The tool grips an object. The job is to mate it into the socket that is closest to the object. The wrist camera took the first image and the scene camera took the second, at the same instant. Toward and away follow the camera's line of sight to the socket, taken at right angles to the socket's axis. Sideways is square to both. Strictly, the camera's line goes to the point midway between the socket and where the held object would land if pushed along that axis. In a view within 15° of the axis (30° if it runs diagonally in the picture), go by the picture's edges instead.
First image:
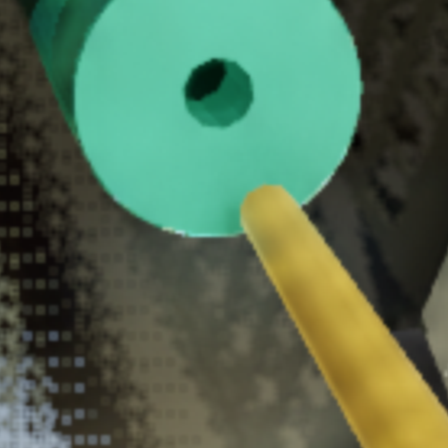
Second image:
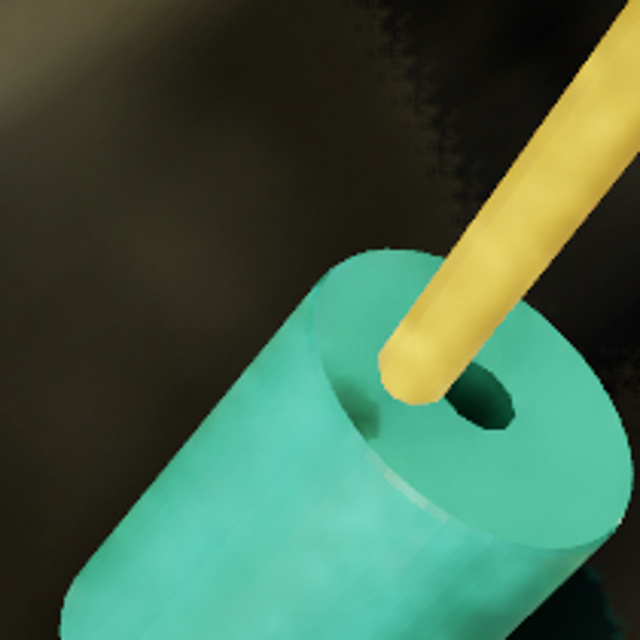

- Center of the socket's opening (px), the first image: [218, 93]
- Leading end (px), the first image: [265, 208]
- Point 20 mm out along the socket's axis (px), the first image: [245, 120]
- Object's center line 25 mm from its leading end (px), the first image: [323, 301]
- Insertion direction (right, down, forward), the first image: [-0.27, 0.03, 0.96]
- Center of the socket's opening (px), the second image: [475, 393]
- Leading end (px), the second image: [406, 381]
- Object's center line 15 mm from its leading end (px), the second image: [521, 229]
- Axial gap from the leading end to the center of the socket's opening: 3.7 mm
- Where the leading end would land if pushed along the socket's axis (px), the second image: [373, 418]
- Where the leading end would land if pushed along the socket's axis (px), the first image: [260, 201]

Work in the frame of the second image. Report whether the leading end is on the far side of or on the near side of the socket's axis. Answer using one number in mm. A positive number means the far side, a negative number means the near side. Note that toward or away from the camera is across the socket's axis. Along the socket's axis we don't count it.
-9.4

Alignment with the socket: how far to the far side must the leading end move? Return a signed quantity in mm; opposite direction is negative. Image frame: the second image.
9.4

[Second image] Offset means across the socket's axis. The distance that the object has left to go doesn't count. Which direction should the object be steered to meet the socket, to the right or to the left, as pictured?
It should be steered to the right.

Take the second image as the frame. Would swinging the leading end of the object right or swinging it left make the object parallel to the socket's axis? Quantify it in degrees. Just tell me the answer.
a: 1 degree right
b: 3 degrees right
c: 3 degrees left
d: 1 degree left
c

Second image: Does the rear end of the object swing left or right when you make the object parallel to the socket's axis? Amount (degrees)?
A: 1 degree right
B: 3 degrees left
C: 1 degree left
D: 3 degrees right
D

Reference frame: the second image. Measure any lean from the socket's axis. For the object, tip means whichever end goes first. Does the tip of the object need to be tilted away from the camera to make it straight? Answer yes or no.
no

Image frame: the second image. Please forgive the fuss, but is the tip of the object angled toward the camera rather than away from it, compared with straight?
No

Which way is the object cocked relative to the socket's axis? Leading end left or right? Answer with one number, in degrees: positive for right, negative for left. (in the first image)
-4

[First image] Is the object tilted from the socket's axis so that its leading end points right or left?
Left
